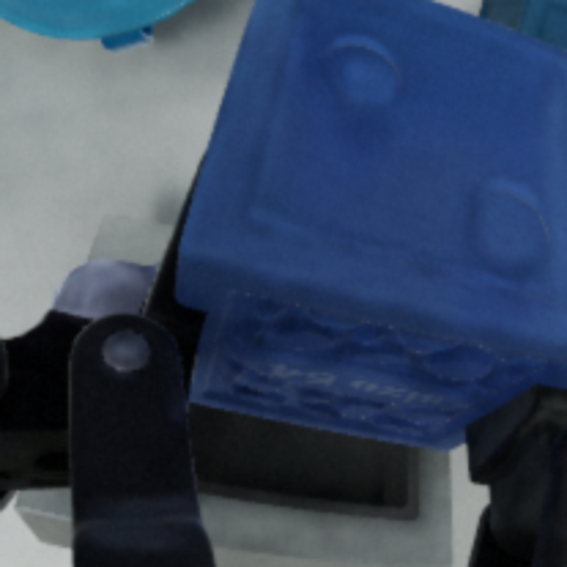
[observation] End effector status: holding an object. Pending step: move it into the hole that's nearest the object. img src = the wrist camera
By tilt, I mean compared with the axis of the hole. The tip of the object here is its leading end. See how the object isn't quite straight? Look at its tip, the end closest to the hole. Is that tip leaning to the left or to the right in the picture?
Left
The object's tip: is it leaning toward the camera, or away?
away
